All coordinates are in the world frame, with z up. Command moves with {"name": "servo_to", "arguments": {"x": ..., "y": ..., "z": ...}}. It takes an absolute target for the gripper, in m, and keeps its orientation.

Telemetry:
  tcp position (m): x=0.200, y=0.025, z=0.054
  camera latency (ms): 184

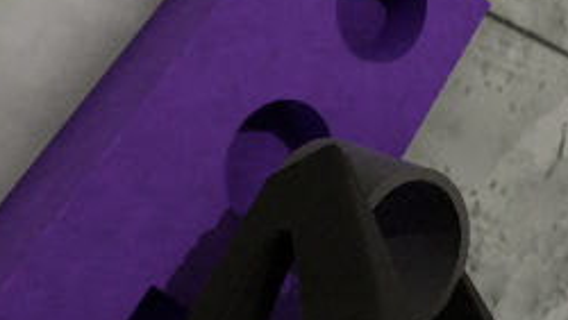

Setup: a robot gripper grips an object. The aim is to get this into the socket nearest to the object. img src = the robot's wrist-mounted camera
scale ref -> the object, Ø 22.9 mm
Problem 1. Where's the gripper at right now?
x=0.200, y=0.025, z=0.054

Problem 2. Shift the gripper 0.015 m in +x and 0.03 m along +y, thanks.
{"name": "servo_to", "arguments": {"x": 0.215, "y": 0.055, "z": 0.054}}

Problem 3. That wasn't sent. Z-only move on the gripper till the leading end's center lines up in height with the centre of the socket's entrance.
{"name": "servo_to", "arguments": {"x": 0.200, "y": 0.025, "z": 0.032}}
